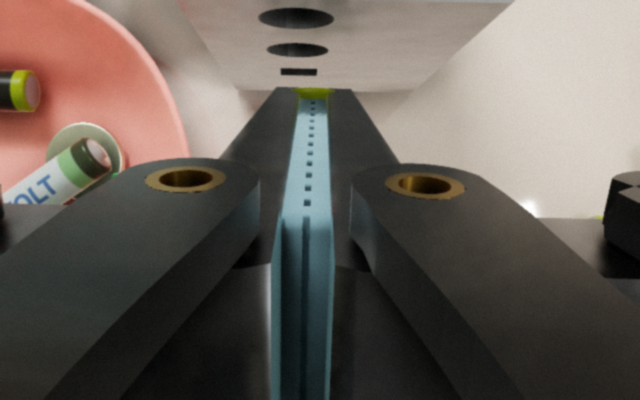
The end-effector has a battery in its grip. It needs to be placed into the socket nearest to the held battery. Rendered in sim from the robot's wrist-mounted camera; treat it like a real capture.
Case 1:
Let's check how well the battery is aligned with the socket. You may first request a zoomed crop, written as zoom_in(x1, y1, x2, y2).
zoom_in(240, 0, 420, 180)
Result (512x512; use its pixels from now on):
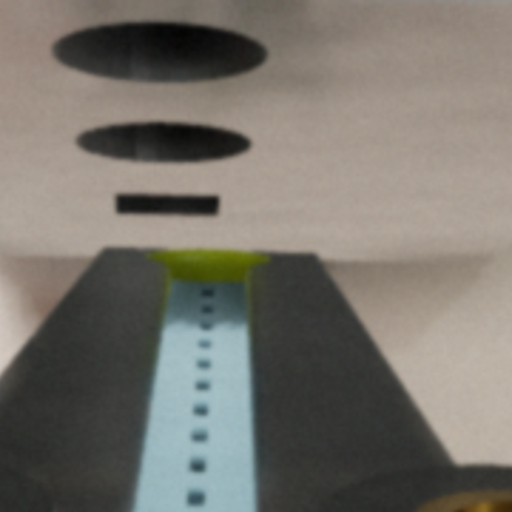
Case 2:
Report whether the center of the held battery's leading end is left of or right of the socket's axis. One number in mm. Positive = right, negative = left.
2.9
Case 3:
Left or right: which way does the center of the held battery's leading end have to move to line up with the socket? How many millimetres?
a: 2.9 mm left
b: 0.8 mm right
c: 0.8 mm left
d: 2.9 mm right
a
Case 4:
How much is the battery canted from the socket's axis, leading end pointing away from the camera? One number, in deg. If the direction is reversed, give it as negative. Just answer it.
1
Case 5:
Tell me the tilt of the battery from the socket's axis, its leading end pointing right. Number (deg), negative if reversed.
0
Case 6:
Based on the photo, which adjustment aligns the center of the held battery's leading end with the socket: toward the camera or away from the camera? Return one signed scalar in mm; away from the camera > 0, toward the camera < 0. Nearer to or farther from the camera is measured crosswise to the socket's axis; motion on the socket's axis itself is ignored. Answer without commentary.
3.6
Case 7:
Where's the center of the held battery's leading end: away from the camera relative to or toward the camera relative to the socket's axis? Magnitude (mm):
3.6 mm toward
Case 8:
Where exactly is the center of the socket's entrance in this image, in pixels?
(163, 143)
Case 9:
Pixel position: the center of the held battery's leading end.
(207, 260)
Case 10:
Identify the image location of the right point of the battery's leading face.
(286, 261)
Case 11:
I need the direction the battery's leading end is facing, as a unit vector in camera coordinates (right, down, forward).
[0.01, -1.00, 0.00]
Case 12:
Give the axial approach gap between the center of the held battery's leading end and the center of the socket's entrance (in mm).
8.3
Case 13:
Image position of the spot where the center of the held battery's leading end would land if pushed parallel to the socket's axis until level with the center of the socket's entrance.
(208, 131)
